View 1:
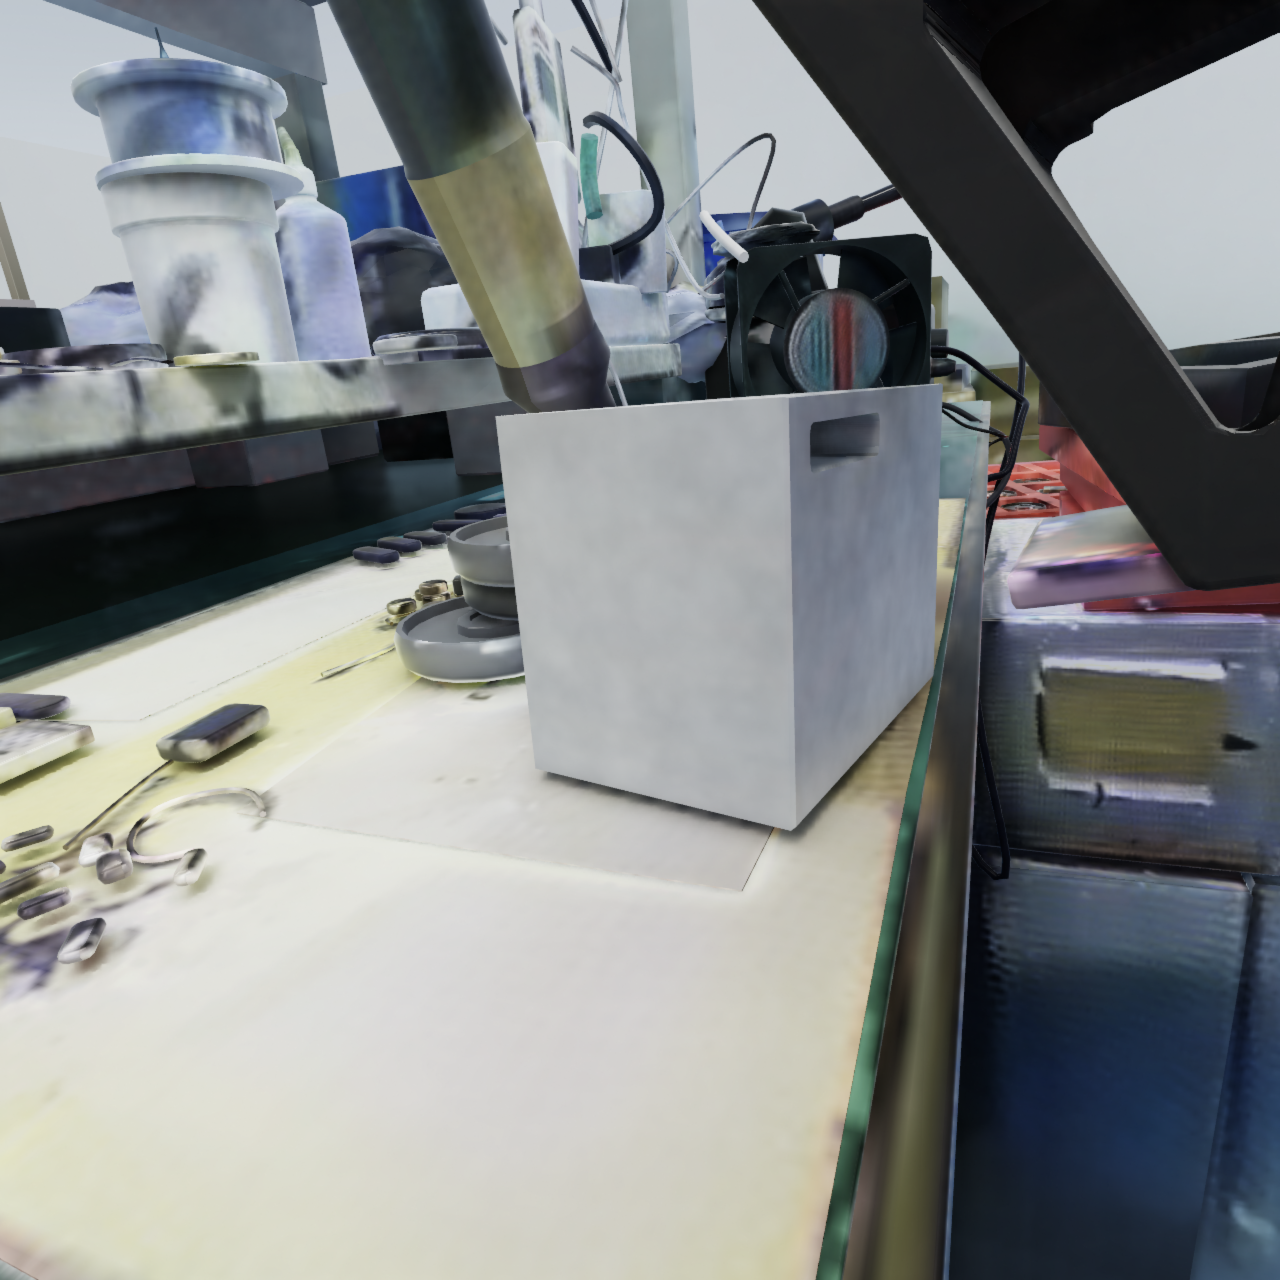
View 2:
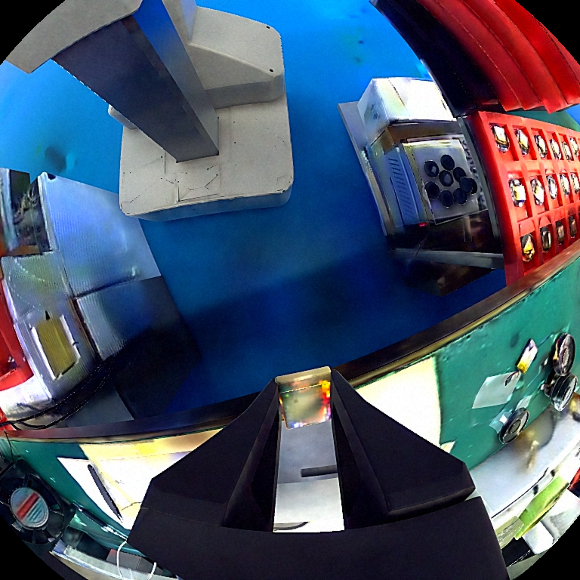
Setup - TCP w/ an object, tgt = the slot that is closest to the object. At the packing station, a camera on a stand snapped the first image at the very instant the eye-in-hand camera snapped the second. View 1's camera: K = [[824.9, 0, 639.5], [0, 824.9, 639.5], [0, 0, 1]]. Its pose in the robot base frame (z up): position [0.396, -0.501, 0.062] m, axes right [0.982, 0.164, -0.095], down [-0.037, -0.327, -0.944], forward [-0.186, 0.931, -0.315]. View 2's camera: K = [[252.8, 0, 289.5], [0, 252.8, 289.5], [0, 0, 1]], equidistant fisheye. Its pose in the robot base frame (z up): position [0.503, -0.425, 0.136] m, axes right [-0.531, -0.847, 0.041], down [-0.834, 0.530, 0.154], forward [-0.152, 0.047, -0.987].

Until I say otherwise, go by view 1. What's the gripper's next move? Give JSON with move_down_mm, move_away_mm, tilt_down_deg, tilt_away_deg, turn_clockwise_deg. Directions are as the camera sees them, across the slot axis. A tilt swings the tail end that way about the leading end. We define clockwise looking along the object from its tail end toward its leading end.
{"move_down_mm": -15.2, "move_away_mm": -7.1, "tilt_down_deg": 12, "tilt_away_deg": 2, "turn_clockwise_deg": 8}

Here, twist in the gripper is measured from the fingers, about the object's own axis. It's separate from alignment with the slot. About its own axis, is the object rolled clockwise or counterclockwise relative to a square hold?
counterclockwise
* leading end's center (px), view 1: [1024, 562]
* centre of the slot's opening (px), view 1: [848, 440]
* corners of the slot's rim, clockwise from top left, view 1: [809, 423], [879, 412], [879, 455], [810, 474]
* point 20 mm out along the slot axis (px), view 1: [1013, 435]
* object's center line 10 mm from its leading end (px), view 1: [1114, 549]
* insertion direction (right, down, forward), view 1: [-0.83, -0.10, 0.55]
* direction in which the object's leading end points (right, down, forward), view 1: [-0.79, 0.10, 0.60]
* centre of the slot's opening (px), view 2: [325, 470]
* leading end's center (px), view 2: [309, 422]
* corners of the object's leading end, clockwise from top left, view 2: [285, 423], [331, 413], [333, 420], [286, 430]
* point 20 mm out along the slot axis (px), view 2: [322, 444]
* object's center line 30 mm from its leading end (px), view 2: [303, 379]
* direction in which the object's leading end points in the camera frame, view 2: [0.13, 0.92, 0.36]
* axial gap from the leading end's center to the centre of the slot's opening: 2.13 cm
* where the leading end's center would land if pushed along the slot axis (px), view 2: [313, 450]
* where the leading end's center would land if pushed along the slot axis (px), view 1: [860, 554]

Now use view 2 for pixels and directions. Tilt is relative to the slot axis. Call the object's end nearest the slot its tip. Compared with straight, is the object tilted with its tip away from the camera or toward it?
It's tilted with its tip away from the camera.

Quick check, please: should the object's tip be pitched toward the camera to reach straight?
Yes
